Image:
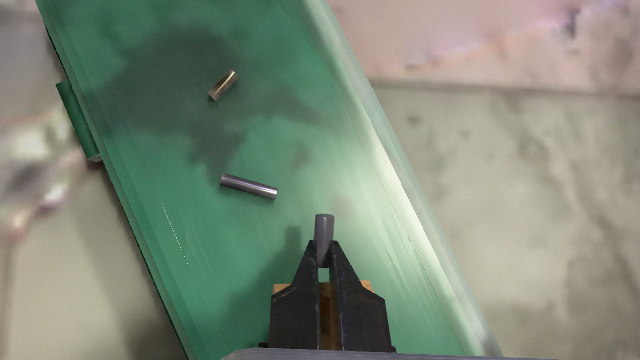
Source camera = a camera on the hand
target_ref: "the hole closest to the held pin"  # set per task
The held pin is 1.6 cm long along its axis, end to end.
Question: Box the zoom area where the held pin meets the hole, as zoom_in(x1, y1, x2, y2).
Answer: zoom_in(260, 200, 420, 360)
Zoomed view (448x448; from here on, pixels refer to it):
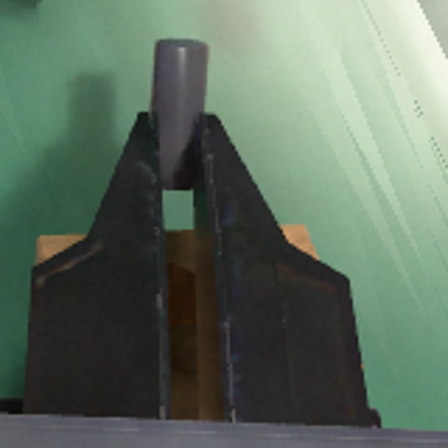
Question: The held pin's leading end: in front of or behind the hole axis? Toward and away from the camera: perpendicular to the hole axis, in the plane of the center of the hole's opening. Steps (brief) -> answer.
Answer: Leading end at (172, 184), hole at (160, 294)
Gap along the axis ≈ 8.3 mm
Pushed straight in, it lands at (166, 248)
Its miss has a component of 46.7 px away from the viewer
Scale that way ≈ 5.73 px/mm
Offset = 46.7 / 5.73 = 8.2 mm
Final answer: Behind
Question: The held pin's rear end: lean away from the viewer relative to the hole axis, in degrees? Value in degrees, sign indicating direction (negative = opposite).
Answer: +18
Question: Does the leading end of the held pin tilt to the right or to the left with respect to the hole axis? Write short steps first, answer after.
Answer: Leading end at (172, 184)
10 mm back along its center line: (178, 93)
If it were straight, that would be at (180, 104)
The difference has a component of 2.9 px to the left
At about 9.56 px/mm, that's 2.9 / 9.56 = 0.3 mm
Its rear end leans asin(0.3 / 10) = 2° that way, so its leading end points to the right
Final answer: Right
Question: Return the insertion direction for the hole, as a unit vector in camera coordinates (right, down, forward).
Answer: [-0.08, 0.89, 0.45]
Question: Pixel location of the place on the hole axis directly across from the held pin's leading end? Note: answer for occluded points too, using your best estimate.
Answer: (166, 229)
